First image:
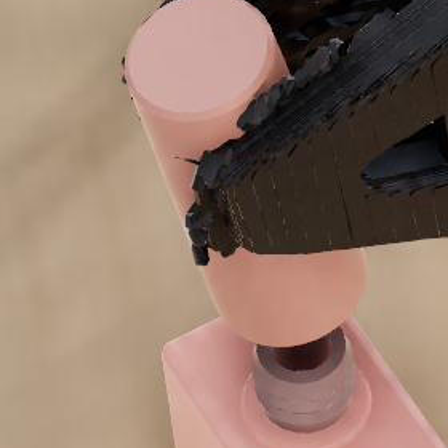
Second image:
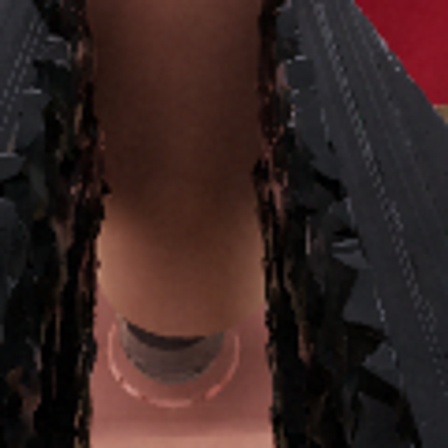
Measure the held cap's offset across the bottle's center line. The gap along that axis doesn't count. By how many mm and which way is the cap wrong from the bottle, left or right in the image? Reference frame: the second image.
2.0 mm right

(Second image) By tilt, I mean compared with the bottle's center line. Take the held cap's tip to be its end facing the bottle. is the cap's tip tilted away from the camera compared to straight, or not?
no
